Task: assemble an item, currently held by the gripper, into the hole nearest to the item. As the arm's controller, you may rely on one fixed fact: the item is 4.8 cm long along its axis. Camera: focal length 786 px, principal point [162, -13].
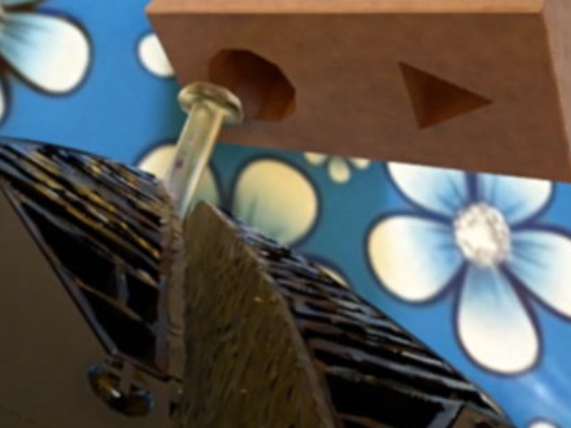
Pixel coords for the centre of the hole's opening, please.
[251, 86]

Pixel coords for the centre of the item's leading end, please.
[215, 94]

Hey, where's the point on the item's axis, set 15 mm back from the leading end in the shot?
[185, 171]

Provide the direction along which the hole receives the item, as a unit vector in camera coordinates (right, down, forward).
[0.48, -0.59, 0.65]

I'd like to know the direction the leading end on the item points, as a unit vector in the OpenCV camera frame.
[0.36, -0.76, 0.53]

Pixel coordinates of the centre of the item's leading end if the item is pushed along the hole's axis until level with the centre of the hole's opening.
[217, 90]

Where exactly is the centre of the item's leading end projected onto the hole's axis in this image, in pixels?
[248, 89]

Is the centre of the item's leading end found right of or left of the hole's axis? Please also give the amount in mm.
Left, 4.3 mm

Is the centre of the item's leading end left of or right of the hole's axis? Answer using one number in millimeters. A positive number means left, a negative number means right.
4.3

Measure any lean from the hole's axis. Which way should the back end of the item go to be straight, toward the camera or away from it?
Toward the camera, by 9°.

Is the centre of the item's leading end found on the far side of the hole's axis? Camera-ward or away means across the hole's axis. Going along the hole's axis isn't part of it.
Yes

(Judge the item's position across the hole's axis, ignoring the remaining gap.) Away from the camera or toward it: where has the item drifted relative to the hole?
Away from it

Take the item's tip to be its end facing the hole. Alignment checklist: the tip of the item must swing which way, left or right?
right

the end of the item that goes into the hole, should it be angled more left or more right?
right

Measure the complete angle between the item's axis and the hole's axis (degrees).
14 degrees
